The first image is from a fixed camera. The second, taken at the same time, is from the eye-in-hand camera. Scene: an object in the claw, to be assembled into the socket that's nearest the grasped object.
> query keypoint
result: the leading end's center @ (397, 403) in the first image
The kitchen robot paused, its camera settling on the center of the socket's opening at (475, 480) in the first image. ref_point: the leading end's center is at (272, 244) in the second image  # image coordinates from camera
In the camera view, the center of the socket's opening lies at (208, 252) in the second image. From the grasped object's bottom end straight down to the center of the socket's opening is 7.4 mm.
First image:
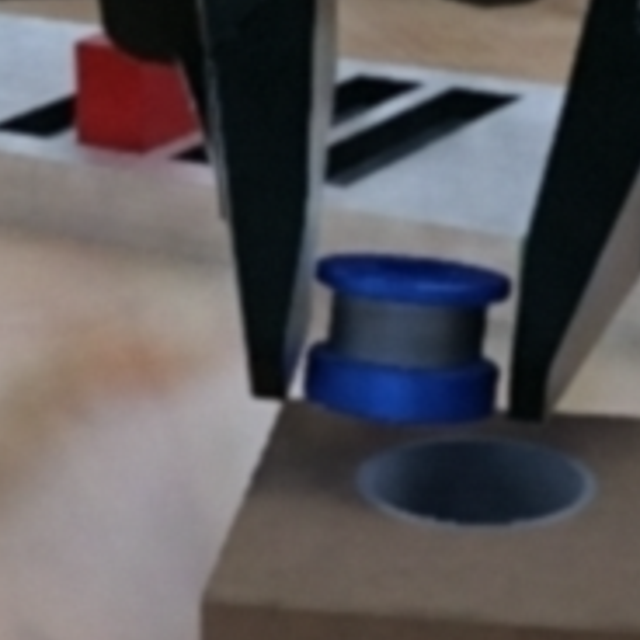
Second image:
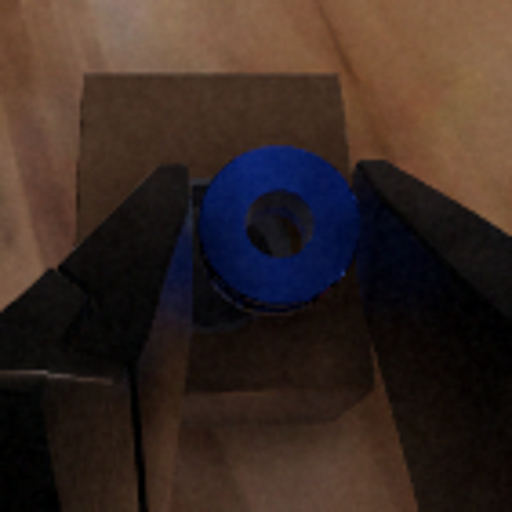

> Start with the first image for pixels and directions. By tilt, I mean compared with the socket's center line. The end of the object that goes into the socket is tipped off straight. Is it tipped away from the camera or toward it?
toward
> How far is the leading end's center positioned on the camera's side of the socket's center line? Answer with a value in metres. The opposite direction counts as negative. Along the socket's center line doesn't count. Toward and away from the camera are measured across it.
-0.002
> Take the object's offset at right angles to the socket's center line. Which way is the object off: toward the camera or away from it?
Away from the camera, 2 mm.
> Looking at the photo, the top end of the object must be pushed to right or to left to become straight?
left
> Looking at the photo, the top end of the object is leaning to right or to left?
right
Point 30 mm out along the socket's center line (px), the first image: (489, 199)
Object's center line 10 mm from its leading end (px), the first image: (409, 308)
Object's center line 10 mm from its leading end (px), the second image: (277, 230)
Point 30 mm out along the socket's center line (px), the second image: (222, 158)
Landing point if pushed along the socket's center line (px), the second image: (266, 262)
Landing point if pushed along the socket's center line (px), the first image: (395, 469)
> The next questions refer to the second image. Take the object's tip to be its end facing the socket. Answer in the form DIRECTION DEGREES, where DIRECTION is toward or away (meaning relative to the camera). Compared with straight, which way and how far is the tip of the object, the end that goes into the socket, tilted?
away 11
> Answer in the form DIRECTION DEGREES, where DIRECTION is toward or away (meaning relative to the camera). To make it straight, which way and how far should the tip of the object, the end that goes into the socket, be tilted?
toward 11
